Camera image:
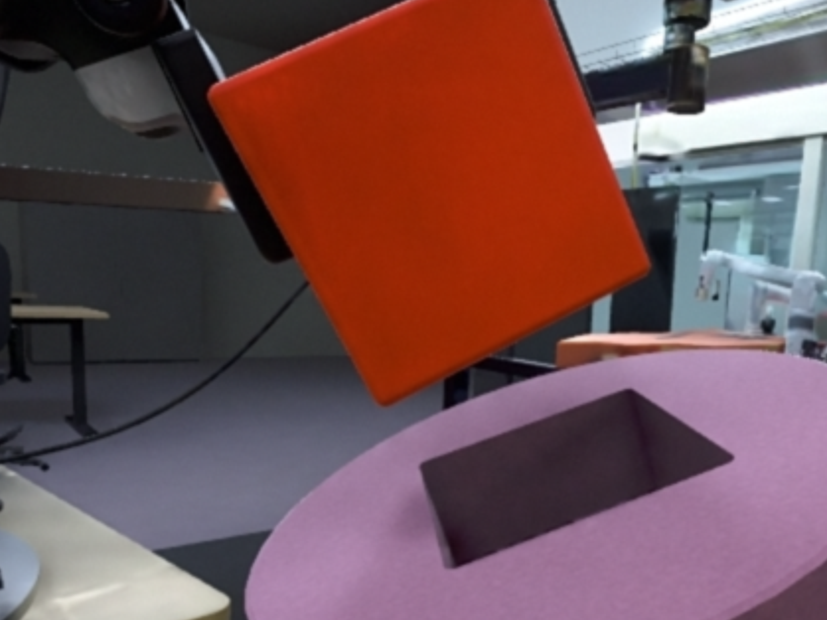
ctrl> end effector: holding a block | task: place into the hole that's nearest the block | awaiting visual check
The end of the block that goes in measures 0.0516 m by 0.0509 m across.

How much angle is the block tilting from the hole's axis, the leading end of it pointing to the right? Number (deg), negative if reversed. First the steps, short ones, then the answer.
Leading end at (495, 323)
50 mm back along its center line: (372, 69)
If it were straight, that would be at (411, 53)
The difference has a component of 42.2 px to the left
At about 5.7 px/mm, that's 42.2 / 5.7 = 7.4 mm
Its tail end leans asin(7.4 / 50) = 9° that way, so its leading end points to the right
Final answer: 9

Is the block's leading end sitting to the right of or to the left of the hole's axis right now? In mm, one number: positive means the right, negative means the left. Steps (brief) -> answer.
Leading end at (495, 323), hole at (555, 461)
Gap along the axis ≈ 29.2 mm
Pushed straight in, it lands at (535, 454)
Its miss has a component of 16.9 px to the left
Scale that way ≈ 4.87 px/mm
Offset = 16.9 / 4.87 = 3.5 mm
Final answer: -3.5

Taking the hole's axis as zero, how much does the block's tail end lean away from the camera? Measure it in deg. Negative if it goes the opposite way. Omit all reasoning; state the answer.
1

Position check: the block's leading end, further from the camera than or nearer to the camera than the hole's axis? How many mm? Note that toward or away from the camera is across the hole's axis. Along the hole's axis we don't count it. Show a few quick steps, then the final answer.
Leading end at (495, 323), hole at (555, 461)
Gap along the axis ≈ 29.2 mm
Pushed straight in, it lands at (535, 454)
Its miss has a component of 12.6 px further from the camera
Scale that way ≈ 1.89 px/mm
Offset = 12.6 / 1.89 = 6.7 mm
Final answer: Further, 6.7 mm

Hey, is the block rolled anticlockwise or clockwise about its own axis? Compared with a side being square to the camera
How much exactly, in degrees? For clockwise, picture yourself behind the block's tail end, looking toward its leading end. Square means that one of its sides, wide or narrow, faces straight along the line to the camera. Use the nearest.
Anticlockwise, 6°
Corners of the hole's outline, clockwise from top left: (417, 463), (629, 387), (739, 459), (445, 572)
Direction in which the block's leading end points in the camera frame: [0.41, 0.86, 0.30]
